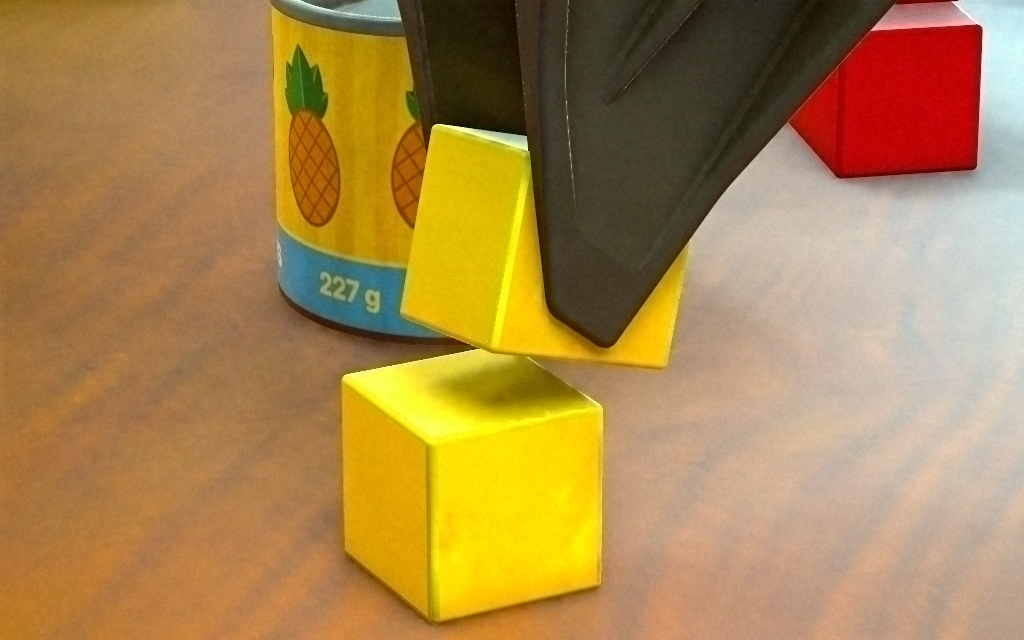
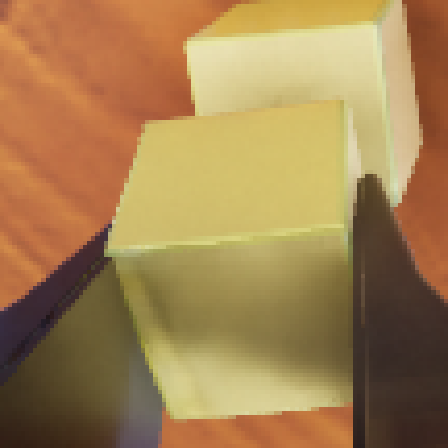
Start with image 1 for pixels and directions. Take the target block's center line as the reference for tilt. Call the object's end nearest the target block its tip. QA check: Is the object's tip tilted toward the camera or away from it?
The tip is tilted 14.2° toward the camera.
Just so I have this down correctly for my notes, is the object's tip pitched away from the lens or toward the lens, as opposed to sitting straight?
Toward
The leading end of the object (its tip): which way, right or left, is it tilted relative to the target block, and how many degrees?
Left, 10.0°
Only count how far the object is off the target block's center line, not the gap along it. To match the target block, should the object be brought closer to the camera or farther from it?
Closer
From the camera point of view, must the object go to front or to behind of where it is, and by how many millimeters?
To front, 0.9 mm
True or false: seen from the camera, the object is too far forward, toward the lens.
False
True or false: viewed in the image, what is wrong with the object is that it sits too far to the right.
True
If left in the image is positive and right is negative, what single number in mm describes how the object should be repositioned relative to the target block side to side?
+8.9 mm
